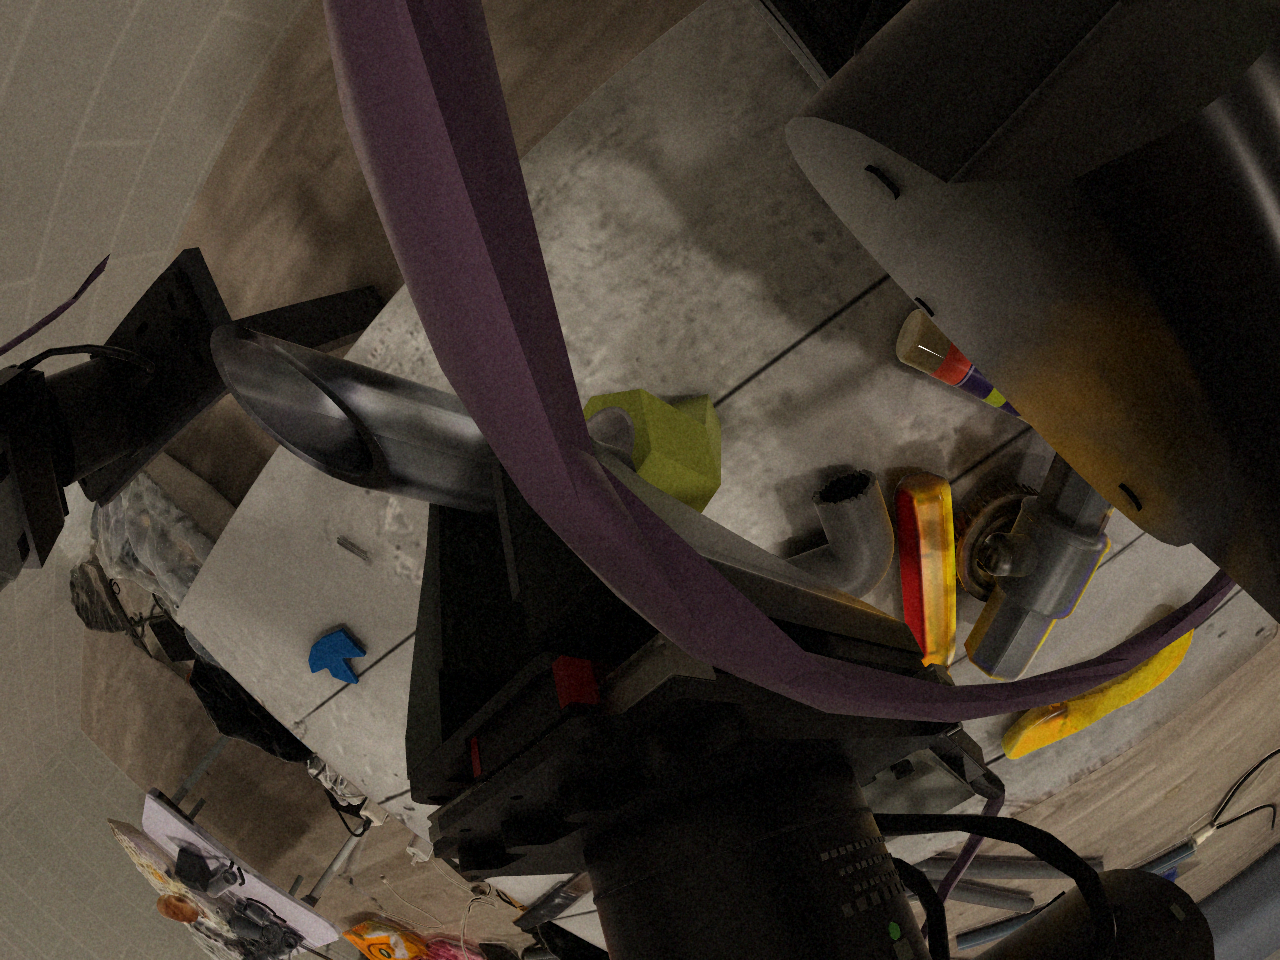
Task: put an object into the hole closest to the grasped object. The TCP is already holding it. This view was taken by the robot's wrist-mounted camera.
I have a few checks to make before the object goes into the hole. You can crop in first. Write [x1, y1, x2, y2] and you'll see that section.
[300, 290, 760, 750]
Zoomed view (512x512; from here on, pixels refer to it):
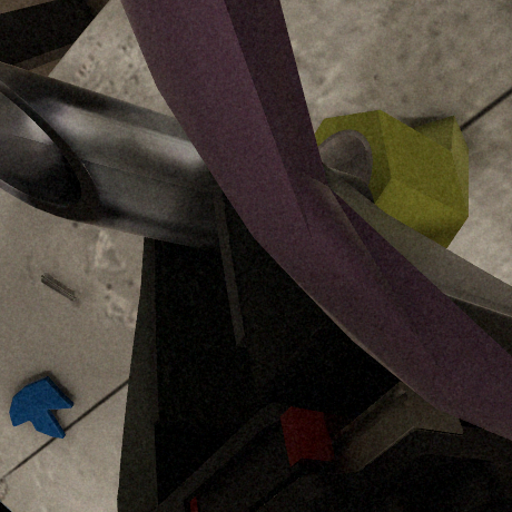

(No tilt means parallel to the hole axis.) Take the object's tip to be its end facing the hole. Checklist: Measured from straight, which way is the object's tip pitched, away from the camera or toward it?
The tip is pitched 2° away from the camera.

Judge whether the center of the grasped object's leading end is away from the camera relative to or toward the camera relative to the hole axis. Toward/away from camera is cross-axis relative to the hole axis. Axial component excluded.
Toward

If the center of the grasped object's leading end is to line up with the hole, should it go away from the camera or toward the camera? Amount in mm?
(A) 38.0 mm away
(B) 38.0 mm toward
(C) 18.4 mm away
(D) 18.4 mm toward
C
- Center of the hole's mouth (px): (332, 181)
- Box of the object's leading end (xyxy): [307, 175, 375, 275]
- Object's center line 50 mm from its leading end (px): (165, 178)
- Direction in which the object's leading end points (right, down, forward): [0.71, 0.21, 0.68]
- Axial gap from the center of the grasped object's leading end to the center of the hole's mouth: 5.8 mm
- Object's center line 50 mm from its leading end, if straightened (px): (170, 154)
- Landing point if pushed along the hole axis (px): (356, 231)
